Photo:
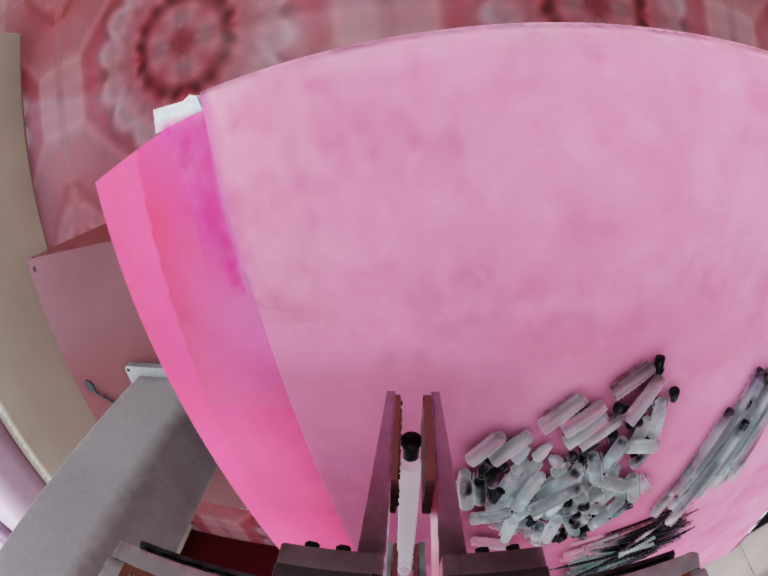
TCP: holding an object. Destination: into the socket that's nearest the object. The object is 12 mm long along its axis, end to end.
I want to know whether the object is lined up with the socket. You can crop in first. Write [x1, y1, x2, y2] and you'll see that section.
[360, 400, 460, 500]
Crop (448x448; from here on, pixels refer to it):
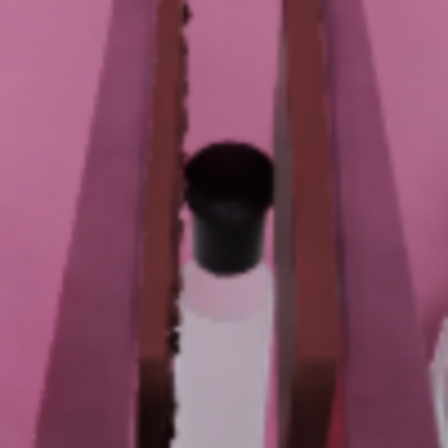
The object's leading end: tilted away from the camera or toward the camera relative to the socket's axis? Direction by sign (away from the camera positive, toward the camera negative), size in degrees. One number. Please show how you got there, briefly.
Leading end at [227, 248]
10 mm back along its center line: [230, 182]
If it were straight, that would be at [230, 177]
The difference has a component of 4.4 px toward the camera
At about 7.52 px/mm, that's 4.4 / 7.52 = 0.6 mm
Its back end leans asin(0.6 / 10) = 3° that way, so its leading end points away from the camera
Answer: 3
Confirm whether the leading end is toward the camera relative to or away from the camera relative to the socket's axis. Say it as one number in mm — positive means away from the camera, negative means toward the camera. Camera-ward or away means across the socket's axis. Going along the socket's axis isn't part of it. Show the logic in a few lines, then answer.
Leading end at [227, 248], socket at [225, 285]
Gap along the axis ≈ 2.7 mm
Pushed straight in, it lands at [227, 266]
Its miss has a component of 19.0 px away from the camera
Scale that way ≈ 7.53 px/mm
Offset = 19.0 / 7.53 = 2.5 mm
Answer: 2.5
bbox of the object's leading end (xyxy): [190, 221, 264, 277]
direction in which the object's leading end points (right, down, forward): [0.03, 0.91, 0.42]
